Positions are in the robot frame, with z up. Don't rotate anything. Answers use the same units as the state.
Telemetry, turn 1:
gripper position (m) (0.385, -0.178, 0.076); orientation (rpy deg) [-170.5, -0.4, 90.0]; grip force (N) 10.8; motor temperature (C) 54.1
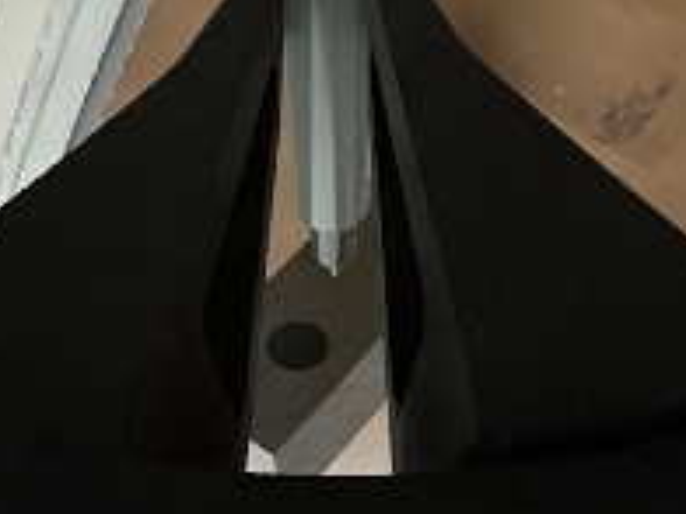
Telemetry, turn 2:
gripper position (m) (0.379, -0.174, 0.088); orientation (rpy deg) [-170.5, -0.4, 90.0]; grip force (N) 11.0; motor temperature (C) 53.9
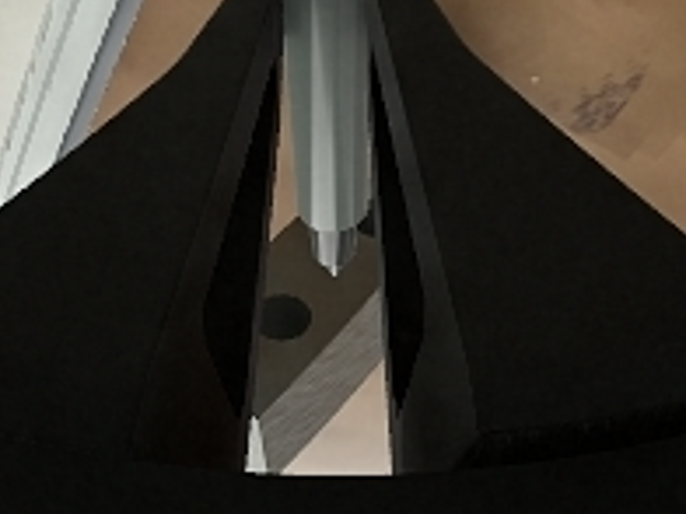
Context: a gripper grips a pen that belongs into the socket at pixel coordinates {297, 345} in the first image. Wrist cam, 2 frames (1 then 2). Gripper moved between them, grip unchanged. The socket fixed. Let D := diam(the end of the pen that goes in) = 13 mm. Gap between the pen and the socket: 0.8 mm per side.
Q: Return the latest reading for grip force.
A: 11.0 N
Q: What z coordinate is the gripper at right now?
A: 0.088 m
